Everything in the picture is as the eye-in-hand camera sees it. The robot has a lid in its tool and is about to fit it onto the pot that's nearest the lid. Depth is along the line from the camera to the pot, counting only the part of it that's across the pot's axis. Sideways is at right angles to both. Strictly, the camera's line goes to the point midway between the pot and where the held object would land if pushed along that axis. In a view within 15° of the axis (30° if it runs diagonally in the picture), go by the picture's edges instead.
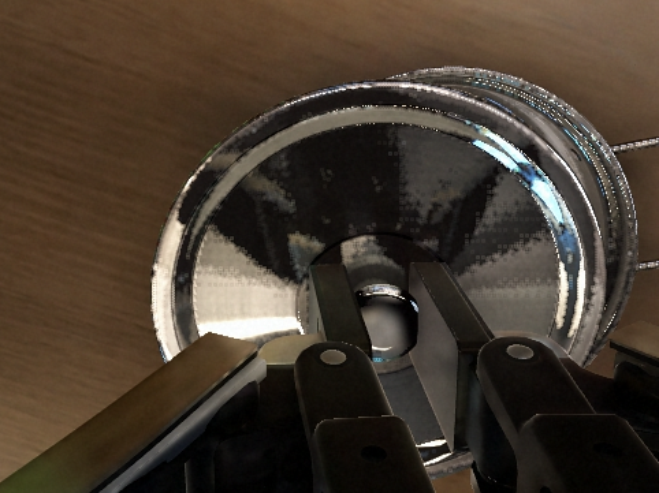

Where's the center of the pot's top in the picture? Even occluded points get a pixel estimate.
(442, 259)
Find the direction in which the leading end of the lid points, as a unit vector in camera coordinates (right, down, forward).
[0.04, -0.31, 0.95]
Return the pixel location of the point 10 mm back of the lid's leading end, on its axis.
(380, 320)
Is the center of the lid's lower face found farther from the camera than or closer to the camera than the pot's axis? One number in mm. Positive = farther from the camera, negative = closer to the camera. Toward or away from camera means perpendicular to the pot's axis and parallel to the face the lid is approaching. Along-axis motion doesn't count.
-12.7
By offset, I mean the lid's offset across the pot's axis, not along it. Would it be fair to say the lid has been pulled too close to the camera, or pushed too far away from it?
pulled
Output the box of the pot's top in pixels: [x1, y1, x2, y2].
[249, 66, 636, 432]
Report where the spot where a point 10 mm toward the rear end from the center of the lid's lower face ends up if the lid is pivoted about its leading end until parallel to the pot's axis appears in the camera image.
(380, 315)
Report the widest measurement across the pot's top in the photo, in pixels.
392
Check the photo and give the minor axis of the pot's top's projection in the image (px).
362
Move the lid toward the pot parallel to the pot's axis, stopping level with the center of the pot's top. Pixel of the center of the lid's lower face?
(354, 254)
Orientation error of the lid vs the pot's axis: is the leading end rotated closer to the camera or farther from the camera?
closer
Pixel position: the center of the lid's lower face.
(373, 297)
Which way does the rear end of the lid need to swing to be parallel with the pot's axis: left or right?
right
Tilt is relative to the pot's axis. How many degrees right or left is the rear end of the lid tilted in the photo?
4° left.
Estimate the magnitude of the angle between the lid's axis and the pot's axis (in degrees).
6
